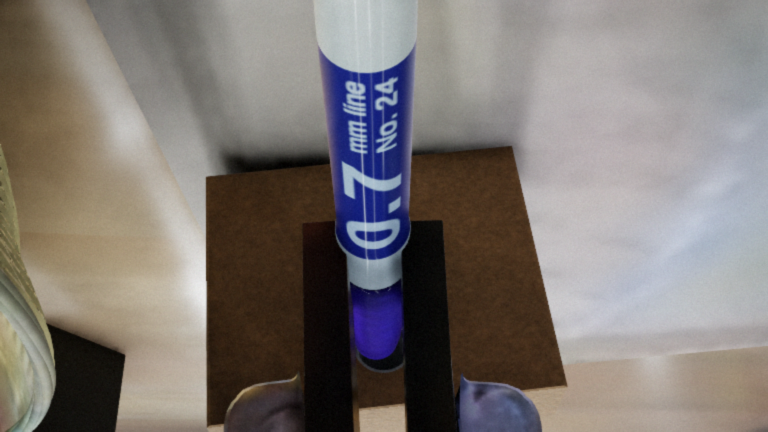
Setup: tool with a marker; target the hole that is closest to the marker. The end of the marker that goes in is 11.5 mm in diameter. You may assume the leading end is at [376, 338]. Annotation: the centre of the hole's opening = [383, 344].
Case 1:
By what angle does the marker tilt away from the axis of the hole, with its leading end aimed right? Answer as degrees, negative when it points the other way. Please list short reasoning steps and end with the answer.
Leading end at [376, 338]
50 mm back along its center line: [373, 242]
If it were straight, that would be at [369, 220]
The difference has a component of 3.1 px right
At about 6.03 px/mm, that's 3.1 / 6.03 = 0.5 mm
Its back end leans asin(0.5 / 50) = 1° that way, so its leading end points left
Answer: -1
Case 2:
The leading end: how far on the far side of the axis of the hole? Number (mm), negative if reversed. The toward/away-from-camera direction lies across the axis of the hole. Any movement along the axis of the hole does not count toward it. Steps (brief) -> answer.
Leading end at [376, 338], hole at [383, 344]
Gap along the axis ≈ 17.5 mm
Pushed straight in, it lands at [378, 368]
Its miss has a component of 23.5 px closer to the camera
Scale that way ≈ 3.98 px/mm
Offset = 23.5 / 3.98 = 5.9 mm
Answer: -5.9
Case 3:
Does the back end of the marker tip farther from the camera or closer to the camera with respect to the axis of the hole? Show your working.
If it were straight, the marker would be seen about 23° from end-on
It's seen about 18° from end-on
Its back end leans 23 - 18 = 5° closer to the camera, so its leading end points farther from the camera
Answer: Closer
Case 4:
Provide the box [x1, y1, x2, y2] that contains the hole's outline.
[356, 319, 410, 370]
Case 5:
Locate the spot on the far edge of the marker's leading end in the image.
[375, 317]
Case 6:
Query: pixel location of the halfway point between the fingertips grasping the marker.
[372, 250]
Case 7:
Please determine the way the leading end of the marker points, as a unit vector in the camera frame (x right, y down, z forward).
[0.00, 0.45, 0.90]
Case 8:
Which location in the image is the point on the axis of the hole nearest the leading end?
[382, 313]
